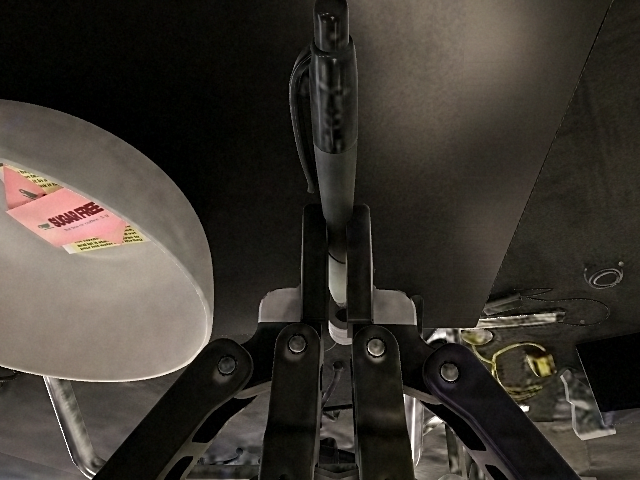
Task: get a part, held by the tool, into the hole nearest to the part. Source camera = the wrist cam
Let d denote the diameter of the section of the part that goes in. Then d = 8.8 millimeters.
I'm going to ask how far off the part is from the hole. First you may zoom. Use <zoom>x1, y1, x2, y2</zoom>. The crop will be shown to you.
<zoom>270, 250, 370, 350</zoom>
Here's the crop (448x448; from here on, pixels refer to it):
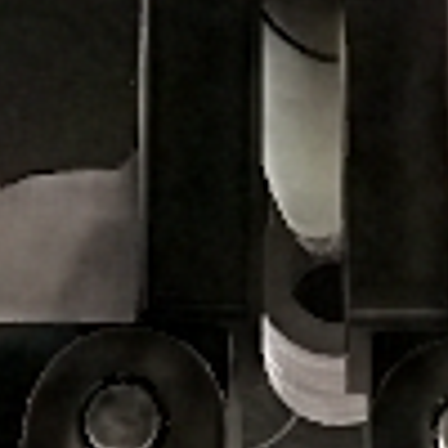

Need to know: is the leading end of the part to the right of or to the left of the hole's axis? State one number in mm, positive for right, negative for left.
-2.1

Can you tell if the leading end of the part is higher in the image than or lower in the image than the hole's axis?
Higher

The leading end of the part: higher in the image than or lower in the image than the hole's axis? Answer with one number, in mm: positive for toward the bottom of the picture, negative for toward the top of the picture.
-2.3

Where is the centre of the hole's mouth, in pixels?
[338, 272]

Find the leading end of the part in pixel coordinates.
[317, 234]

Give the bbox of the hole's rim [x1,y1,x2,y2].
[287, 222, 389, 323]

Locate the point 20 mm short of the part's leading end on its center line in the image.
[315, 161]

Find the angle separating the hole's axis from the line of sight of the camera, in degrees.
15

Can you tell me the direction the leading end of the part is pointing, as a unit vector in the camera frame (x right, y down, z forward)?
[0.05, 0.47, 0.88]

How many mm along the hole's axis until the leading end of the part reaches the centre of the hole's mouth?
Hard to tell from nearly end-on: roughly 0 to 15 mm. A look from the side would settle it.

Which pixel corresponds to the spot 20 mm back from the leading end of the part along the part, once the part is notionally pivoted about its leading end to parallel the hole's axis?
[315, 176]

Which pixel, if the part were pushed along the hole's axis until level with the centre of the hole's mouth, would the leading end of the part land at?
[318, 251]

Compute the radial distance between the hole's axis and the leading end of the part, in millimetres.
3.1
